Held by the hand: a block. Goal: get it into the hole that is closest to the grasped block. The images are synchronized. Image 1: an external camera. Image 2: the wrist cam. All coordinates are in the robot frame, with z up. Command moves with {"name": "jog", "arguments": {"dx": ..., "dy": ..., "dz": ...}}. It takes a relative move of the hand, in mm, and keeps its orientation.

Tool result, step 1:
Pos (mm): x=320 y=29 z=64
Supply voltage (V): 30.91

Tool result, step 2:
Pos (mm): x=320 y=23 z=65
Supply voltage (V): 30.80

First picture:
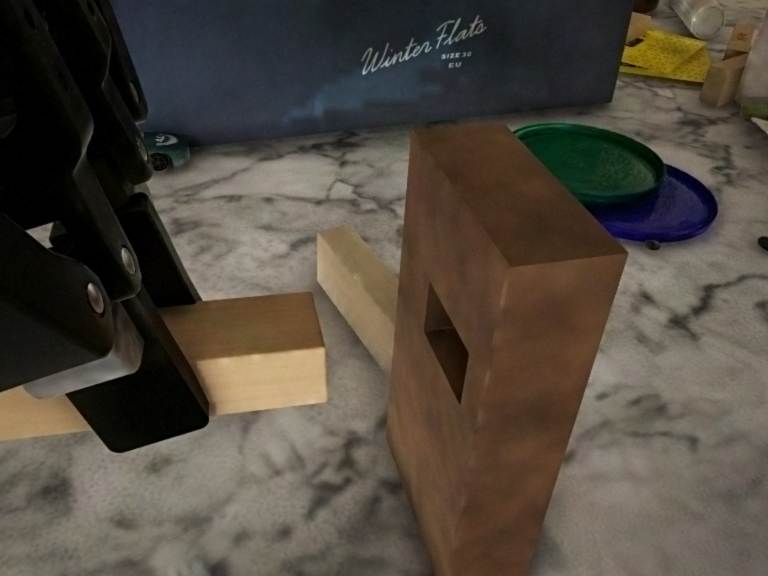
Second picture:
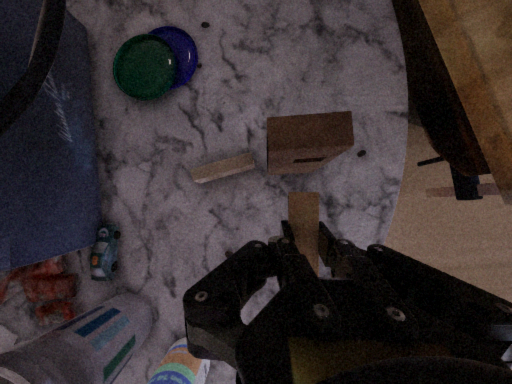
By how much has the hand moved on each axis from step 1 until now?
x=0 y=-6 z=1
